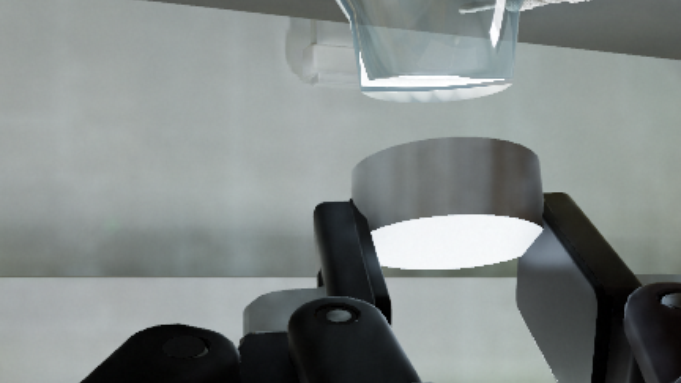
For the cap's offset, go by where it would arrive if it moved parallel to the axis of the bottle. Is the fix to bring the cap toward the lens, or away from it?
Away from the lens, 5 mm.
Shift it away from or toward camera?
Away
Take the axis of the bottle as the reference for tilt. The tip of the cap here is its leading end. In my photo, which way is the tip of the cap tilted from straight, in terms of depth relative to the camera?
Away from the camera
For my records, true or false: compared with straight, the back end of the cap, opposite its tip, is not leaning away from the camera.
True
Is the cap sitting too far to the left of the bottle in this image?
No
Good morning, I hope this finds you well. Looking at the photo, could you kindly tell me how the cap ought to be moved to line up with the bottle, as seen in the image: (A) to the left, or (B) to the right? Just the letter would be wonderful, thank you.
A
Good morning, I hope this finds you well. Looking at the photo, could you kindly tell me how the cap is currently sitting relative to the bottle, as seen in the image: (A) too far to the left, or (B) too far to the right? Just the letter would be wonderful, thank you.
B
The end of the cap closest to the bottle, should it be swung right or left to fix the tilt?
It should be swung right.
